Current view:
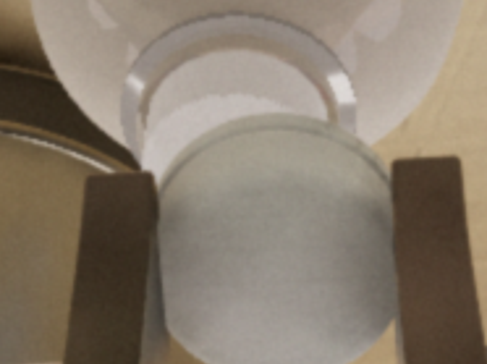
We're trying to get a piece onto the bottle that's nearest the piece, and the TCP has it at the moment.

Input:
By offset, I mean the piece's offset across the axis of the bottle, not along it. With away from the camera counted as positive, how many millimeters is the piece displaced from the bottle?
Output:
-3.3 mm

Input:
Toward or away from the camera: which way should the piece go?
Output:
Away from the camera

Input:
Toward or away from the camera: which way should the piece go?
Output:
Away from the camera

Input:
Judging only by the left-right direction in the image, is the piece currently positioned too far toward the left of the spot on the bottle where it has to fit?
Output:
No

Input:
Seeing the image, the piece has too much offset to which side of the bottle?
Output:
The right

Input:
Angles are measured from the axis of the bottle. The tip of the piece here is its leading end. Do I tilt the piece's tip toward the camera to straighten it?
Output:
Yes.

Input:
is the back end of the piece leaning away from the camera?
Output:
no
